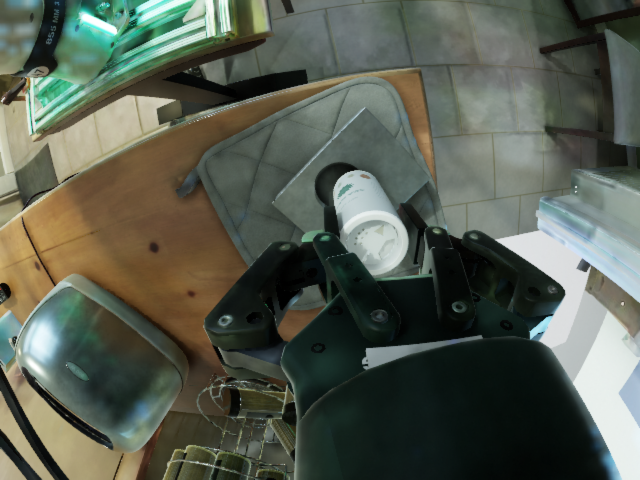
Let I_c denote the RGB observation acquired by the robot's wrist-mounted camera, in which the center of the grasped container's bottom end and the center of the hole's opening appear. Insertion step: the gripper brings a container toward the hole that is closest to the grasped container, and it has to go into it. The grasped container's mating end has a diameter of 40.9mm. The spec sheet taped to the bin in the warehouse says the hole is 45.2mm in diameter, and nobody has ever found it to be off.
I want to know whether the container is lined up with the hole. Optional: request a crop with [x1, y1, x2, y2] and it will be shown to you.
[290, 120, 450, 280]
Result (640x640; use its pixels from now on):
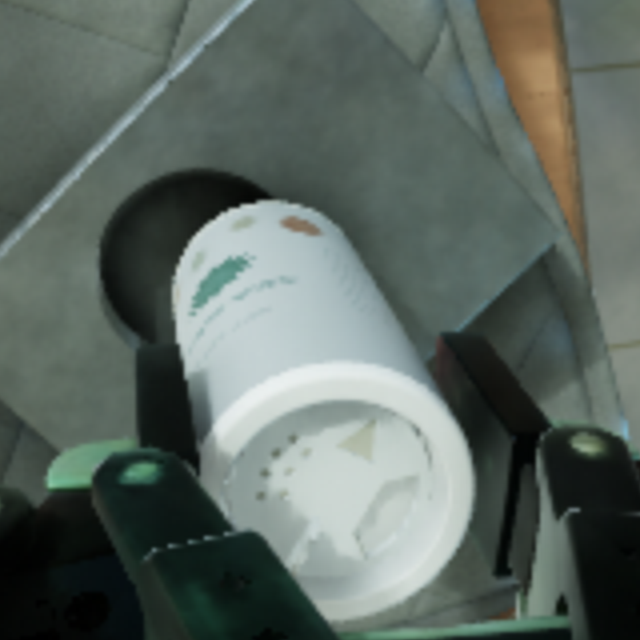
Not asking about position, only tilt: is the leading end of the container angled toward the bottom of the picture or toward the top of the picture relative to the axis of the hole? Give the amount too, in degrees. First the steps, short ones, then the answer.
Leading end at (269, 293)
50 mm back along its center line: (299, 391)
If it were straight, that would be at (296, 366)
The difference has a component of 25.1 px toward the bottom of the picture
At about 5.55 px/mm, that's 25.1 / 5.55 = 4.5 mm
Its tail end leans asin(4.5 / 50) = 5° that way, so its leading end points toward the top of the picture
Answer: Up, 5 deg
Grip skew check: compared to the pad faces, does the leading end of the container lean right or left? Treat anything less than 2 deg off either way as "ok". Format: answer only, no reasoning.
ok
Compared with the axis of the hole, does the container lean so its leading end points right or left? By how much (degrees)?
Left, 1 deg
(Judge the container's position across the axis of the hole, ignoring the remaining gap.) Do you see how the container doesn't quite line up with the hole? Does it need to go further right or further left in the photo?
It needs to go further left.
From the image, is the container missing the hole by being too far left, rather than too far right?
No
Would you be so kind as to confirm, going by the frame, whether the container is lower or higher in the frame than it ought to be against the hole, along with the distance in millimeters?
Lower, 3.4 mm
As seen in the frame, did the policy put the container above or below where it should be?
Below
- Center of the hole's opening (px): (200, 273)
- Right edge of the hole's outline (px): (305, 275)
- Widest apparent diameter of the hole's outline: 211 px
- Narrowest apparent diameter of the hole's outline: 203 px
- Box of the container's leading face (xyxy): [173, 200, 364, 381]
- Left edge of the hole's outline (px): (94, 272)
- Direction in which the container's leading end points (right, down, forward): [0.02, -0.49, 0.87]
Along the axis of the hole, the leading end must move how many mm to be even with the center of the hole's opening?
Hard to tell when looking along the axis: roughly 0 to 21 mm. A side view would help.
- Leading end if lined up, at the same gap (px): (201, 276)
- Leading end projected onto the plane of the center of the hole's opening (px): (268, 290)
